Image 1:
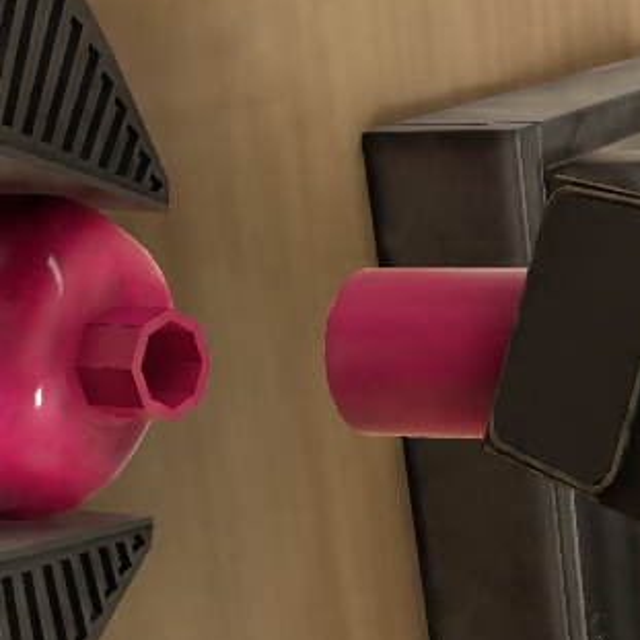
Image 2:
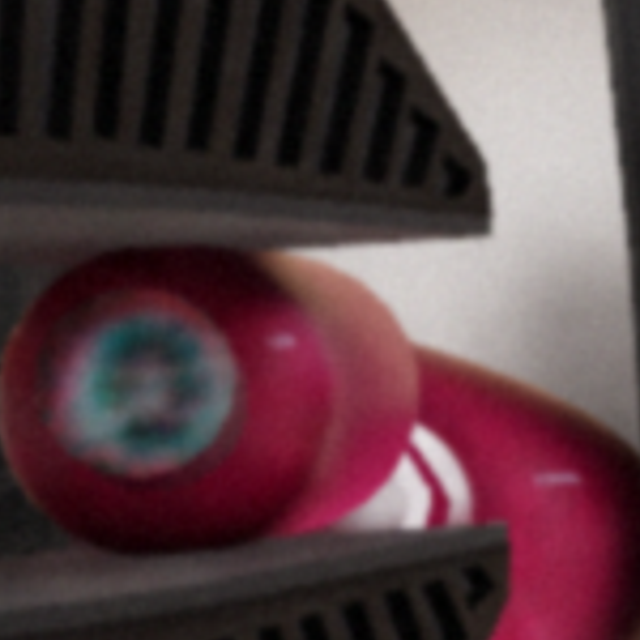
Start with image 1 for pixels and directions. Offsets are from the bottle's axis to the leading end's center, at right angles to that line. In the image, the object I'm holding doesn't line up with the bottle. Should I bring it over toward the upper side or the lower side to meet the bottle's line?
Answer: lower

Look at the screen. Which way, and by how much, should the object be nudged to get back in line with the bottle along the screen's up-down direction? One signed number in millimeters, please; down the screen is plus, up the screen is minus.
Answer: +2.6 mm

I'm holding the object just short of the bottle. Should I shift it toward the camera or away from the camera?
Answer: I should shift it away from the camera.

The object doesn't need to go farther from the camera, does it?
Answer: Yes, it does.

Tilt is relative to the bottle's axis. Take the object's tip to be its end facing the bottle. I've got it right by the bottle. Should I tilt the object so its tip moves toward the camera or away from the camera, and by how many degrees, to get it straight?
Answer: Tip away from the camera, 4.6°

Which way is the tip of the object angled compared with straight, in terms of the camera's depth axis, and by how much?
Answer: Toward the camera, 4.6°

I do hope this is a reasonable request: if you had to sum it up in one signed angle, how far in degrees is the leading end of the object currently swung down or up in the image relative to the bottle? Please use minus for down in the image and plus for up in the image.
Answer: -1.9°

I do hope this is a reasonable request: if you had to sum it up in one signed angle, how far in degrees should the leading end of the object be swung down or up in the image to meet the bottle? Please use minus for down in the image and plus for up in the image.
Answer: +1.9°

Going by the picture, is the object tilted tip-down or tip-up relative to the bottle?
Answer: tip-down
